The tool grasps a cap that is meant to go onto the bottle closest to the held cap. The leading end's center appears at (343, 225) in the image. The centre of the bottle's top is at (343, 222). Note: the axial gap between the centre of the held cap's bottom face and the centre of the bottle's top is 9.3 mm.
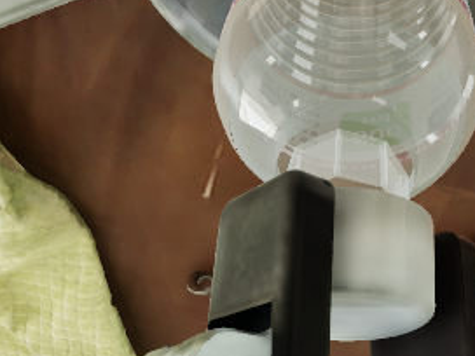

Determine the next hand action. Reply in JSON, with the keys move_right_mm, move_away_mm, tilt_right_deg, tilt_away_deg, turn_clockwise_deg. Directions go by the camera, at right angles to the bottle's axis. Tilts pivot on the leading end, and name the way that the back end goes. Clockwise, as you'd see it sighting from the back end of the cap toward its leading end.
{"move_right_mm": -0.2, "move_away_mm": 7.6, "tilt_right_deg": -1, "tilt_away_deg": -23, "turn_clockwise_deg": 0}
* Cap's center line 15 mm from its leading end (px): (342, 308)
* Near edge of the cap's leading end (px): (345, 185)
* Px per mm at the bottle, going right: 5.5
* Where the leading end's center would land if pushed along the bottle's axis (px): (345, 191)
